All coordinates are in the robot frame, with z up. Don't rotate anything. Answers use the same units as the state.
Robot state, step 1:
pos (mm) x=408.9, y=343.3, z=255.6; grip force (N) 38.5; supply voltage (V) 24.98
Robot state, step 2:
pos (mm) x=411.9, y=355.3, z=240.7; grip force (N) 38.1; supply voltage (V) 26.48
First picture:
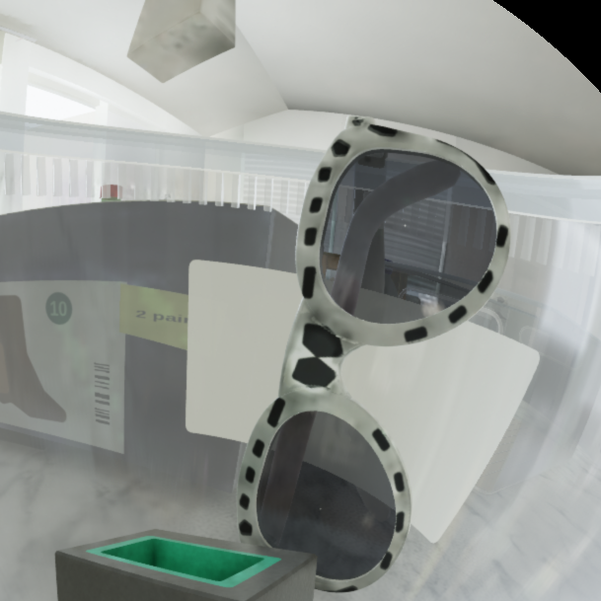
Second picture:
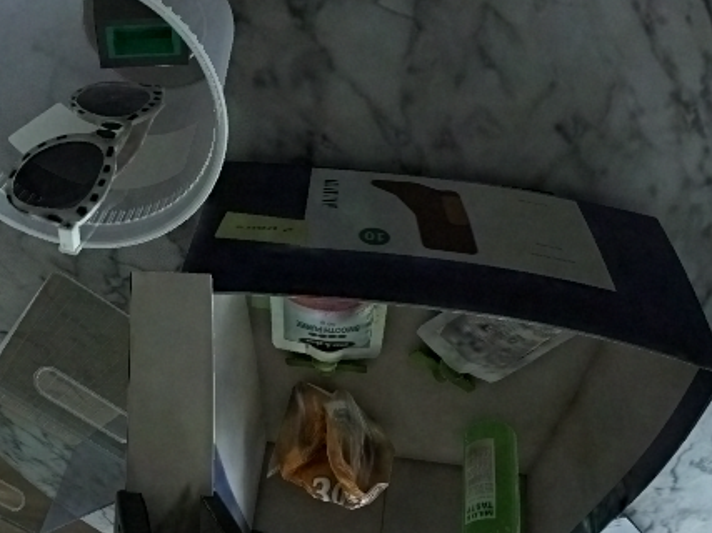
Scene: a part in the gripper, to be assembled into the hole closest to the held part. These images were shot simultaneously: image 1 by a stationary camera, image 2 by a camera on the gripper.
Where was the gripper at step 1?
x=408.9, y=343.3, z=255.6

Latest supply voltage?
26.48 V

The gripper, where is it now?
x=411.9, y=355.3, z=240.7
